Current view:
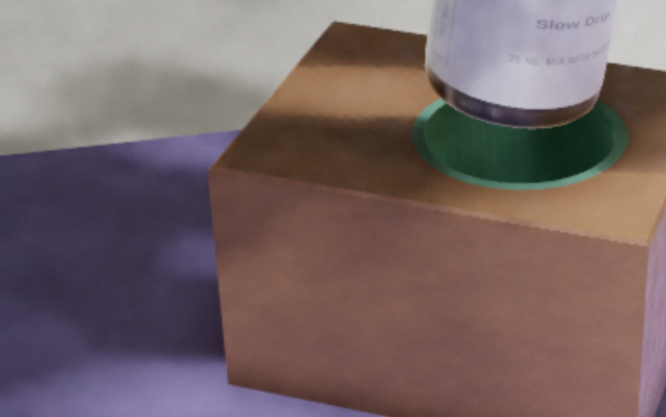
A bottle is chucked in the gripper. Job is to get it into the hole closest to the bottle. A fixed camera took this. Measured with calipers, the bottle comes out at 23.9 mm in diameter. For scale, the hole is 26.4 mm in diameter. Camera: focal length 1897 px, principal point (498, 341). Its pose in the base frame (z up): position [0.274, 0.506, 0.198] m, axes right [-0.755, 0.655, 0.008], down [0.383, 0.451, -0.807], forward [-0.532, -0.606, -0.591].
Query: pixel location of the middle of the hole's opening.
(519, 133)

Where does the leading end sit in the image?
(510, 89)

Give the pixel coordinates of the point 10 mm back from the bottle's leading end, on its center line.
(521, 22)

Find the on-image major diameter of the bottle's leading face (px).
174 px

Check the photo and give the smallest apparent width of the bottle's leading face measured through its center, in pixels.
81 px

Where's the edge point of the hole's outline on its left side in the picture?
(423, 131)

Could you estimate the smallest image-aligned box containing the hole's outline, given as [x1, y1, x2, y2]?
[424, 87, 615, 183]

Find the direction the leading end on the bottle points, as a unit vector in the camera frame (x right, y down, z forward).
[-0.15, 0.80, 0.58]

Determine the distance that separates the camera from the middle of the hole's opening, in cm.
26.3 cm

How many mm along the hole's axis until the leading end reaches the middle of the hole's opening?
8 mm

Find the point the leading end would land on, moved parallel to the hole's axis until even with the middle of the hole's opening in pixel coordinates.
(509, 144)

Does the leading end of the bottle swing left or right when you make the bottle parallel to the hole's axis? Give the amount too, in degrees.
right, 8°

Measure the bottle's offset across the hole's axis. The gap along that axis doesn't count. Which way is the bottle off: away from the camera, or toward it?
toward

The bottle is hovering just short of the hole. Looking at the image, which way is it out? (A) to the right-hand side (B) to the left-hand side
B

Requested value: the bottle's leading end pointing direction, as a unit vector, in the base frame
[0.11, -0.08, -0.99]

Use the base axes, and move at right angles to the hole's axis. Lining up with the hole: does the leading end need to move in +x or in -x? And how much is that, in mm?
-x, 3 mm

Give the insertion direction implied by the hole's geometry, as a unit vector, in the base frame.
[0.00, 0.00, -1.00]

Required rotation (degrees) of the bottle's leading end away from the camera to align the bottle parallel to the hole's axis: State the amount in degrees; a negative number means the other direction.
1

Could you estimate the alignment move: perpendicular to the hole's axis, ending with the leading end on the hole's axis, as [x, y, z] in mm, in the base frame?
[-3.1, -1.3, 0.0]

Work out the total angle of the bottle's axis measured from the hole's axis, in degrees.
8°
